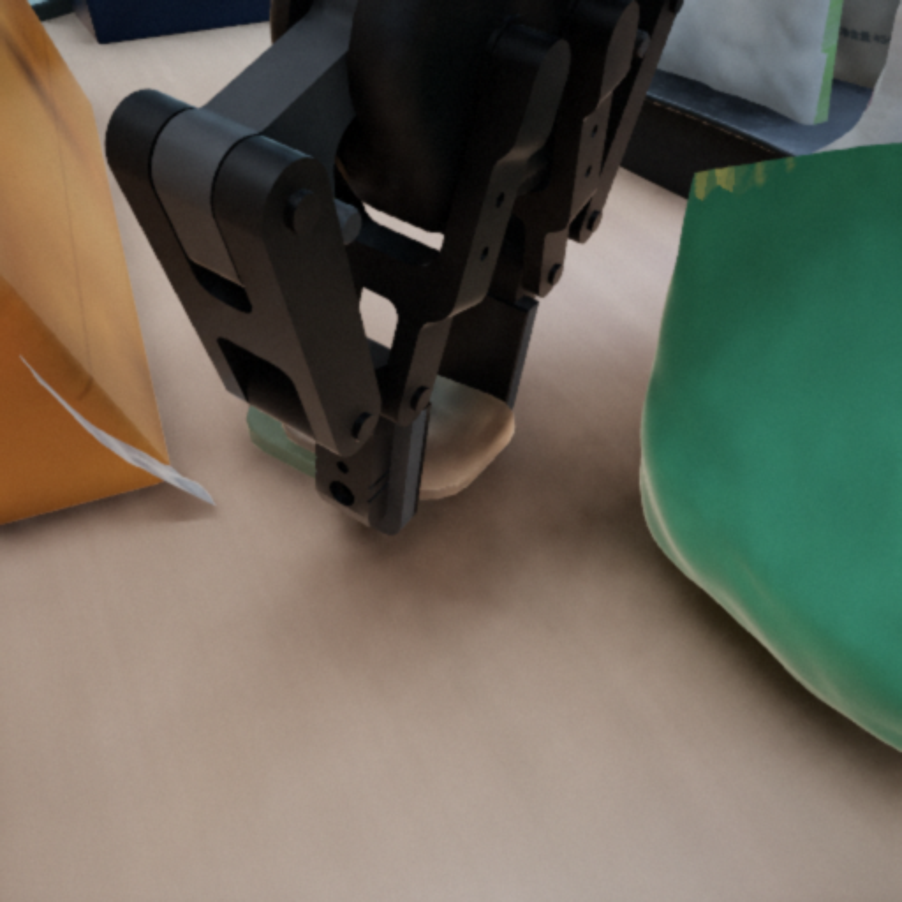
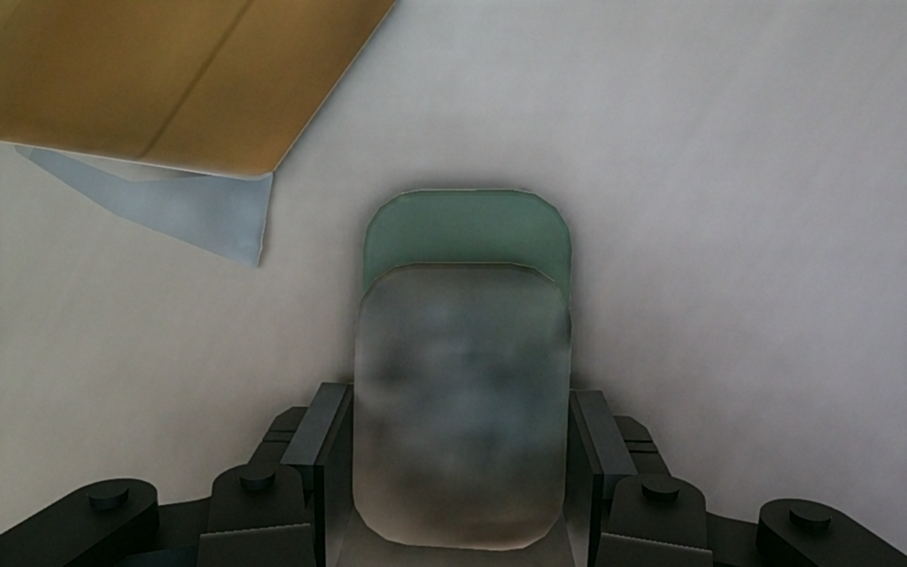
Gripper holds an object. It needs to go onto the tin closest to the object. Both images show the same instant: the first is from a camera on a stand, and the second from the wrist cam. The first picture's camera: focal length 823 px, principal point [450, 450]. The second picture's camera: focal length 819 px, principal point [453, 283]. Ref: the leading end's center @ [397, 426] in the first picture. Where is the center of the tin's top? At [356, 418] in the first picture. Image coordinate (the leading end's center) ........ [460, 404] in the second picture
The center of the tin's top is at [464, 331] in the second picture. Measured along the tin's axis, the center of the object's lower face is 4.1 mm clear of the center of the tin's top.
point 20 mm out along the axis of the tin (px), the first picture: [355, 354]
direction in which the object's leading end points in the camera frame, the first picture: [-0.01, 0.76, 0.65]
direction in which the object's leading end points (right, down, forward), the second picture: [0.02, -0.11, 0.99]
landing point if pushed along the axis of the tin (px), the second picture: [460, 397]
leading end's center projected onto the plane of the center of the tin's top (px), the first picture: [396, 438]
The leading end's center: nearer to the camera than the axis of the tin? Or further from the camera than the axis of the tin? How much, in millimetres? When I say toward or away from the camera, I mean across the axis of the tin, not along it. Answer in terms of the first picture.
nearer, 8 mm
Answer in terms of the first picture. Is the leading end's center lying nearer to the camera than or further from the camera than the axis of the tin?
nearer
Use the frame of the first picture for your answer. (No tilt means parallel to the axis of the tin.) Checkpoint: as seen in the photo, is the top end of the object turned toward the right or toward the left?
left
